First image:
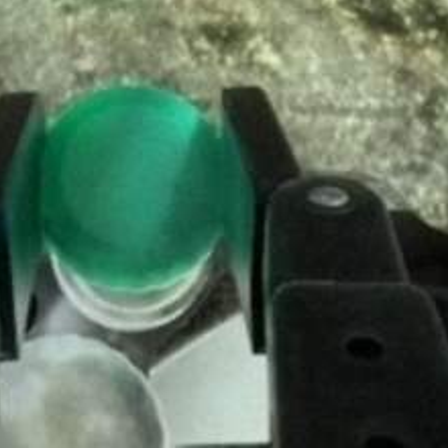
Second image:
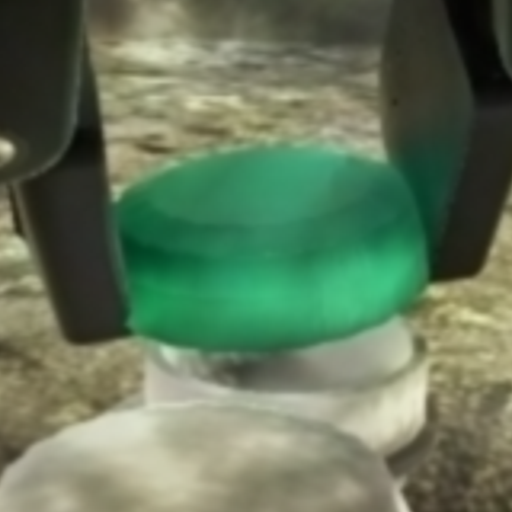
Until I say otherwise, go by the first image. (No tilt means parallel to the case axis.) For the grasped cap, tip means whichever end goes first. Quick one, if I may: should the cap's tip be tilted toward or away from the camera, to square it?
Toward
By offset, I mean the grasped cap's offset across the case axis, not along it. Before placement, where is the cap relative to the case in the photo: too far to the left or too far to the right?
It's too far to the left.
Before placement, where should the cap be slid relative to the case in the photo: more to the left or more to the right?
It should be slid more to the right.
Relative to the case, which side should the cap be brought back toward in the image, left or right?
Right
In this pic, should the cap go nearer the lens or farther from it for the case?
Nearer
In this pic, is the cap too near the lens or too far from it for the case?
Too far
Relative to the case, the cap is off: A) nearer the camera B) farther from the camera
B
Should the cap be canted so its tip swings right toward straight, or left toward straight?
Left
